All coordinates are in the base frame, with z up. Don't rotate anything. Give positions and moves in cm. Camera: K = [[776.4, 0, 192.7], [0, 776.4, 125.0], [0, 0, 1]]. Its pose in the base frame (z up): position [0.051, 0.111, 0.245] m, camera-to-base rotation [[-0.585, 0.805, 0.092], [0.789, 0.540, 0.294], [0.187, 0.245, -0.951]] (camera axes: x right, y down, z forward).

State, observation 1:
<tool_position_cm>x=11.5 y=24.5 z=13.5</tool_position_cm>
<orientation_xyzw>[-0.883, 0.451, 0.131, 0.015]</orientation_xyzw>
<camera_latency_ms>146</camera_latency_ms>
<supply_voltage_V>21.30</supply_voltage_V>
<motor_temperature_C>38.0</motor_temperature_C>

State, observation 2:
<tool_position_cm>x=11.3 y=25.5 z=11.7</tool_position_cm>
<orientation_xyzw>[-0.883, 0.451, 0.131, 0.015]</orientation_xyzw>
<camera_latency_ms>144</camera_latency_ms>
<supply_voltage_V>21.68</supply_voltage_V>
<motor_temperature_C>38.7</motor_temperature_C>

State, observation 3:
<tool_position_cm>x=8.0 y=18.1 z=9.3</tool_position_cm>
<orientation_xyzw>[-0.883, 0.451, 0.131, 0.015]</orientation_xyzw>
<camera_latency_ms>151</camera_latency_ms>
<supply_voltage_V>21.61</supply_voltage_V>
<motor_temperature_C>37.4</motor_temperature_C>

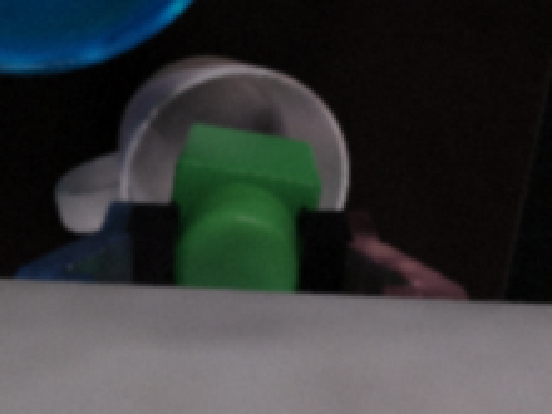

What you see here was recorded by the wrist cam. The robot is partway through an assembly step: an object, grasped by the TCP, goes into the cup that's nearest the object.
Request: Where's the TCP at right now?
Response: x=8.0 y=18.1 z=9.3
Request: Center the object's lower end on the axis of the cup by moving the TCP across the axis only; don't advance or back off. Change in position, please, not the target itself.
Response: x=0.0 y=0.0 z=0.0
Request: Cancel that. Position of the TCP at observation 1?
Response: x=11.5 y=24.5 z=13.5
